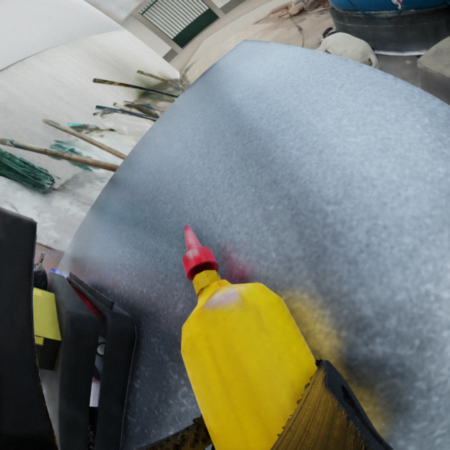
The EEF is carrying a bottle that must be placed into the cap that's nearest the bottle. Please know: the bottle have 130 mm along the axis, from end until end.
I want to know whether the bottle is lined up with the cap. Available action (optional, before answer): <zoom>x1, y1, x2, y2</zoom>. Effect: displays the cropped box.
<zoom>120, 250, 260, 390</zoom>
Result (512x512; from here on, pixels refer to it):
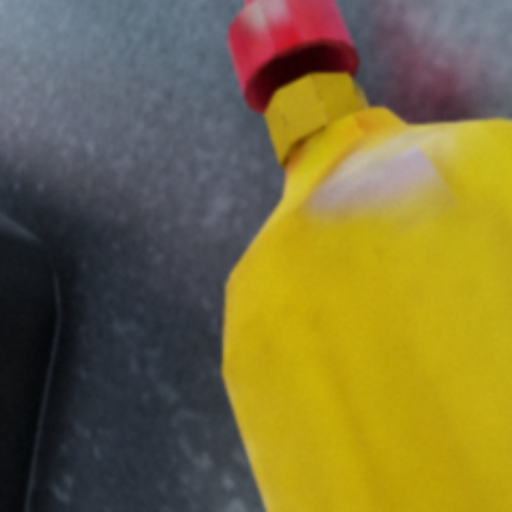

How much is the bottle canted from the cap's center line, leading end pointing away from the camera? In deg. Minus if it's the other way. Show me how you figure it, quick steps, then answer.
If it were straight, the bottle would be seen about 59° from end-on
It's seen about 58° from end-on
Its tail end leans 59 - 58 = 1° closer to the camera, so its leading end points farther from the camera
So: 1

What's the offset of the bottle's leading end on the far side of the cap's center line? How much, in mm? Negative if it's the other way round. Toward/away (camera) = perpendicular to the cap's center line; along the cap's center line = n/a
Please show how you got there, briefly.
Leading end at (313, 102), cap at (302, 78)
Gap along the axis ≈ 5.9 mm
Pushed straight in, it lands at (302, 71)
Its miss has a component of 6.9 px closer to the camera
Scale that way ≈ 3.46 px/mm
Offset = 6.9 / 3.46 = 2.0 mm
So: -2.0

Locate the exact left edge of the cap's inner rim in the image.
(251, 96)

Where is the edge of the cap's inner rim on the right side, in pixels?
(352, 60)

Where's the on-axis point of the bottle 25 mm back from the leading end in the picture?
(366, 247)

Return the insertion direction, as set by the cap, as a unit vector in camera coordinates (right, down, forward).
[-0.34, -0.67, 0.66]

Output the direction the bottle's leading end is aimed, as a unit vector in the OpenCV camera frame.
[-0.33, -0.66, 0.68]

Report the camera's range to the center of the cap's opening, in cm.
13.0 cm

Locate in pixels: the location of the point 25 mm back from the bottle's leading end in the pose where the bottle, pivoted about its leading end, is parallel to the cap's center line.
(369, 247)

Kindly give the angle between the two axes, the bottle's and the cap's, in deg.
2
